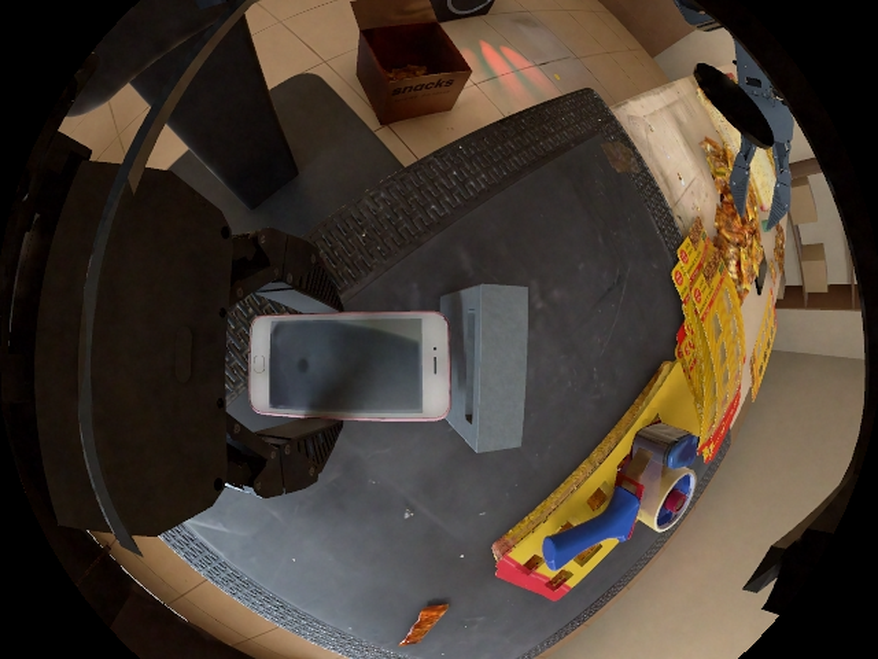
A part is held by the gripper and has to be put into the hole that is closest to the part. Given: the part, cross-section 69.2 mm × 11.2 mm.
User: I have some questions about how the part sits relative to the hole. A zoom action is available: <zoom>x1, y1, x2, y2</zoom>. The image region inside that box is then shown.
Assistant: <zoom>130, 180, 550, 600</zoom>
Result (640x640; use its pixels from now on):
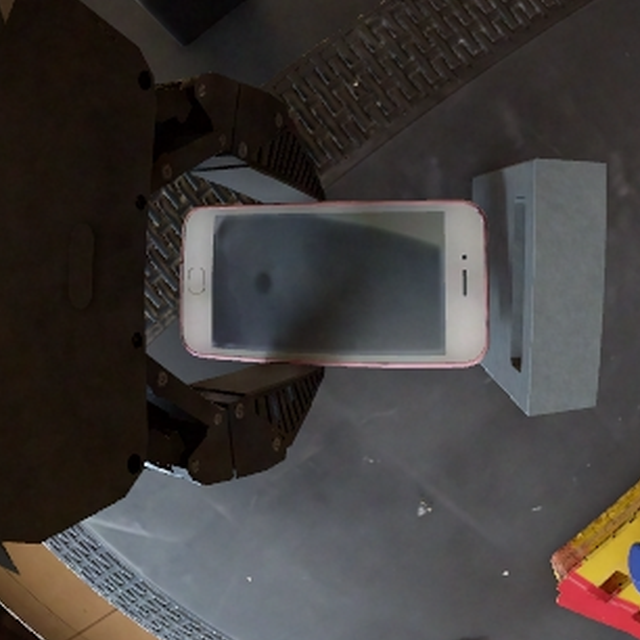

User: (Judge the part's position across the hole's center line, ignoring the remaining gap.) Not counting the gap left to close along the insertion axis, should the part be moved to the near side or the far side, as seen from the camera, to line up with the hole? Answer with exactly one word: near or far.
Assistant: near

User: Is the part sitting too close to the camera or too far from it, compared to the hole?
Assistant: Too far

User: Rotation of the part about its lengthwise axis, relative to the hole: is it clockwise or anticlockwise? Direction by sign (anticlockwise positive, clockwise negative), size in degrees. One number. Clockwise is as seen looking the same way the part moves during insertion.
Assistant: 10

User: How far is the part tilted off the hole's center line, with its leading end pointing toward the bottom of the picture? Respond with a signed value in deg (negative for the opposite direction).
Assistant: 1

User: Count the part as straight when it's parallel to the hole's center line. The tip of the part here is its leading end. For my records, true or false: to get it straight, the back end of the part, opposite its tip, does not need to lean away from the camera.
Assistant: True
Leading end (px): (488,282)
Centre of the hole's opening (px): (518,285)
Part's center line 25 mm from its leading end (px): (428,283)
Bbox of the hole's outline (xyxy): [510, 195, 525, 374]
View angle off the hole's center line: 70°
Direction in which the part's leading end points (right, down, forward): [1.00, -0.01, 0.05]
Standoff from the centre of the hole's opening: 9.5 mm
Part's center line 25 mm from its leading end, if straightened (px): (429,284)
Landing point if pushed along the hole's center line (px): (509,282)
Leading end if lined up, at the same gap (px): (495,285)
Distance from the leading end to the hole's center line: 10.3 mm
